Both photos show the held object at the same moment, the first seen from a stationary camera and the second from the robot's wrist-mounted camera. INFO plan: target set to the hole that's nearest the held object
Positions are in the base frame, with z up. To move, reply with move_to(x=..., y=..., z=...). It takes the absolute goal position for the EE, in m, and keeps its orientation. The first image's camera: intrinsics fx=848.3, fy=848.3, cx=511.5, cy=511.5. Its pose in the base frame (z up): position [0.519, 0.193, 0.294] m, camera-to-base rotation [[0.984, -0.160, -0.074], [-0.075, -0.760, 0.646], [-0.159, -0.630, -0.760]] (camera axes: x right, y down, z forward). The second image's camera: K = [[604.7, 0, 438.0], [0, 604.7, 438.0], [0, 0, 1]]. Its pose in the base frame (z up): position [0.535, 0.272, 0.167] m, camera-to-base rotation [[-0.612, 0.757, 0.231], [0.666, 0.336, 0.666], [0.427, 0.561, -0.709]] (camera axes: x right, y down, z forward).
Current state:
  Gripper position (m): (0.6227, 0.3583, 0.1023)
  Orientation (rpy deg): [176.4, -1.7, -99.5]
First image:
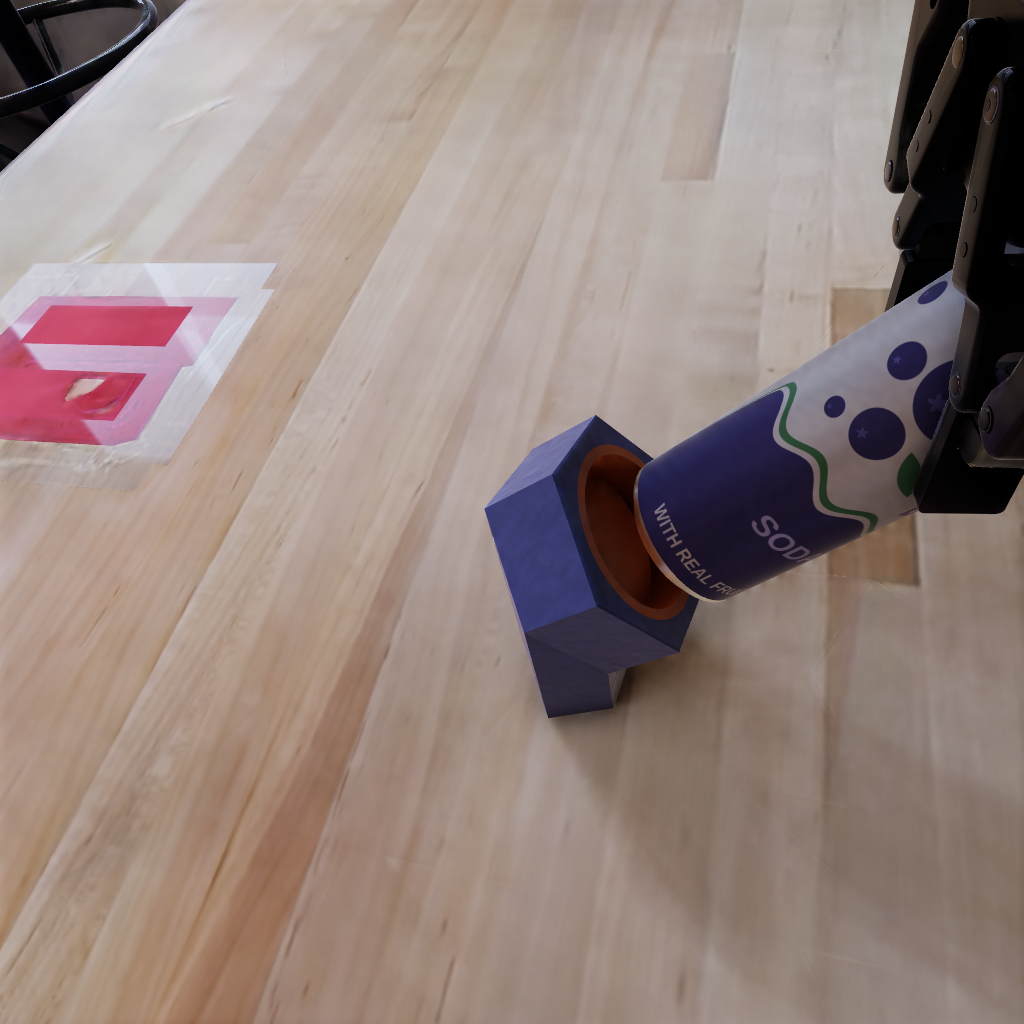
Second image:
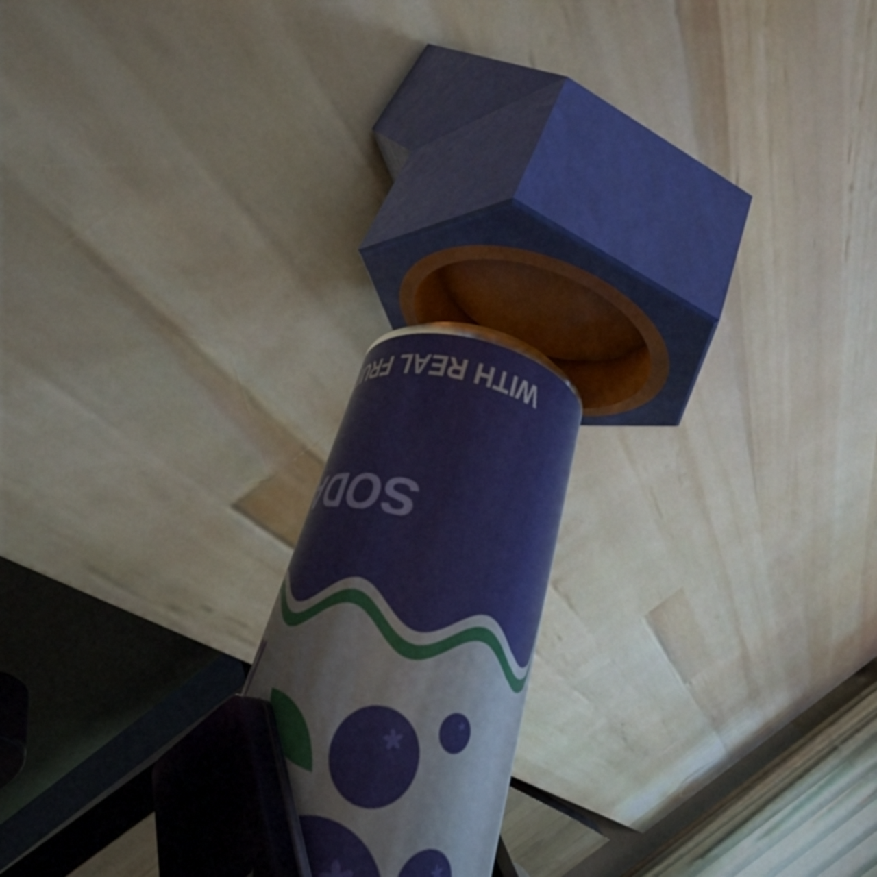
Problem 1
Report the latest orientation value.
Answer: [176.4, -1.7, -99.5]
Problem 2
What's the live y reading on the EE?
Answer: 0.3583
